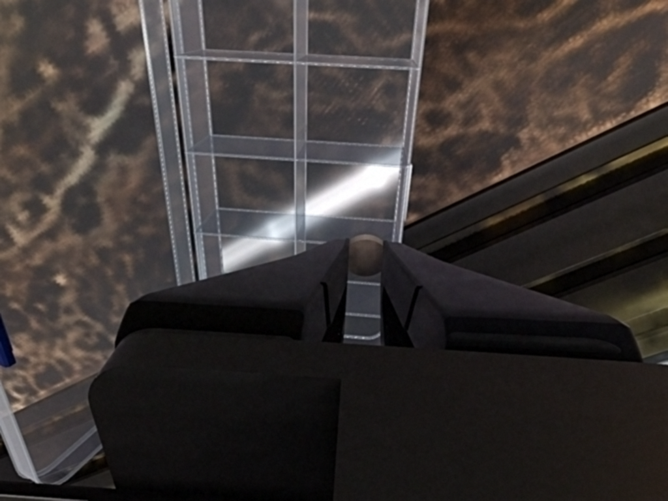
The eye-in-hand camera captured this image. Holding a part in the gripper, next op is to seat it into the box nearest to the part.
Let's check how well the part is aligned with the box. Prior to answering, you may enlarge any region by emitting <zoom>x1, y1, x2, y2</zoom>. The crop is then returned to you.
<zoom>260, 100, 490, 330</zoom>
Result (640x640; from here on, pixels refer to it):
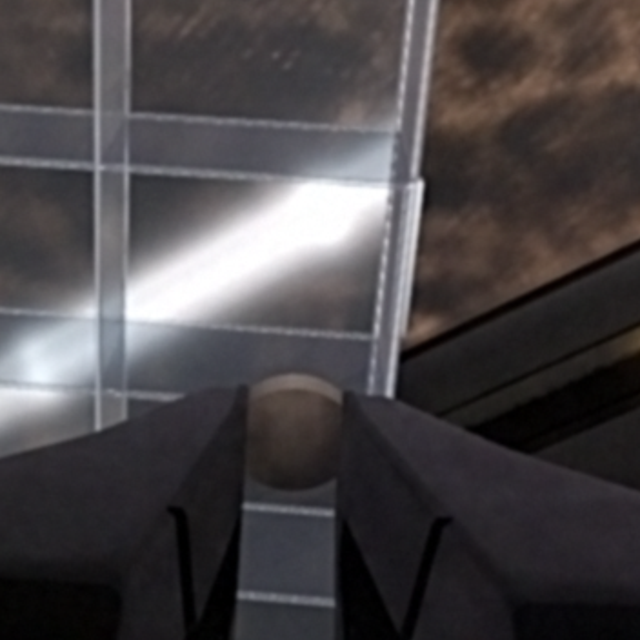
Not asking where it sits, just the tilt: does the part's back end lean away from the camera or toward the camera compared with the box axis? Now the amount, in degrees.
7° away
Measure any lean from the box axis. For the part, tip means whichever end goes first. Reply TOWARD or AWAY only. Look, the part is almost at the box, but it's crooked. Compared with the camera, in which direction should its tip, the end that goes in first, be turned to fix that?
AWAY
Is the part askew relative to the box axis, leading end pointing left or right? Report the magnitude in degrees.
4° left
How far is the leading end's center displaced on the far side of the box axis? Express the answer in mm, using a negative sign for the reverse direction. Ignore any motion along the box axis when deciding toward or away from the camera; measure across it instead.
7.9
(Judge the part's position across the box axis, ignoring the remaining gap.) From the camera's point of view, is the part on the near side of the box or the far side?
The far side.
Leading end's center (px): (293, 419)
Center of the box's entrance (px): (246, 293)
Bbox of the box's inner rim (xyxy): [100, 170, 407, 408]
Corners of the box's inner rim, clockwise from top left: (100, 170), (407, 189), (382, 408), (101, 387)
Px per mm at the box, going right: 9.8
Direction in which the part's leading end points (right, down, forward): [0.04, -0.57, 0.82]
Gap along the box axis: 11.2 mm
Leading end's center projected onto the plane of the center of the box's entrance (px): (296, 369)
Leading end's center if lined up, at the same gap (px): (238, 338)
